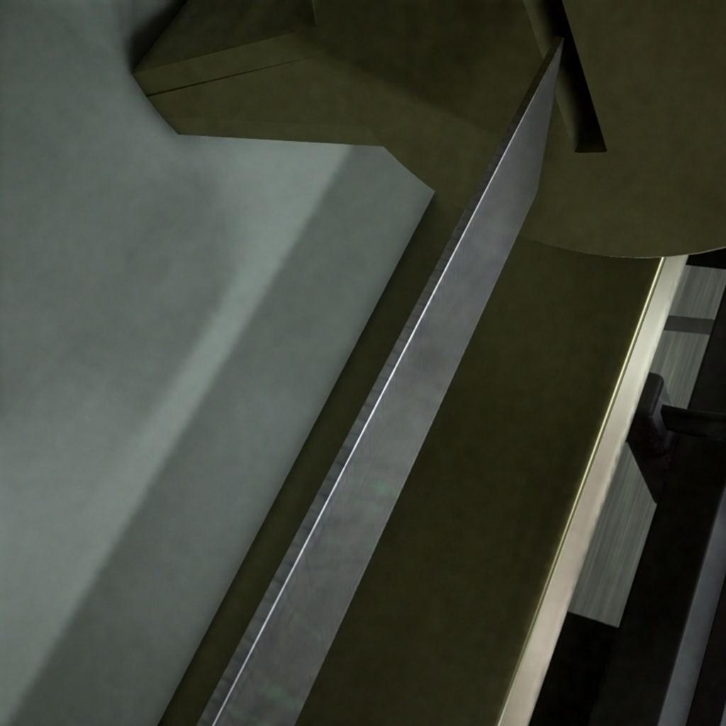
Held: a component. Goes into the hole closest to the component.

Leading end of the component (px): (546, 119)
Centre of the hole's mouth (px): (565, 73)
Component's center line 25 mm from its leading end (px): (490, 235)
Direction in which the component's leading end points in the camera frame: [0.40, -0.73, 0.55]
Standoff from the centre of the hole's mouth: 5 mm
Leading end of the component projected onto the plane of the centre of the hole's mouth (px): (558, 94)

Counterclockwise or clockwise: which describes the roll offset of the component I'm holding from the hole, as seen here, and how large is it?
Clockwise, 21.7°.

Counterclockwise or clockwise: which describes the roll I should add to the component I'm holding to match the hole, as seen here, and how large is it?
Counterclockwise, 21.7°.

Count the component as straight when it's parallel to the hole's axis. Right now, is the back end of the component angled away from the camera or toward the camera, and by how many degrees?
Toward the camera, 10.0 degrees

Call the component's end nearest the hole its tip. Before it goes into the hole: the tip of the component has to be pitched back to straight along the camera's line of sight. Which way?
Toward the lens

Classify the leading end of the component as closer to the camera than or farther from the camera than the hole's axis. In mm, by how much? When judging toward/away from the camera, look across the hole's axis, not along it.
4 mm farther

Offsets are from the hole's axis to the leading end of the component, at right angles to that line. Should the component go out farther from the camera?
No
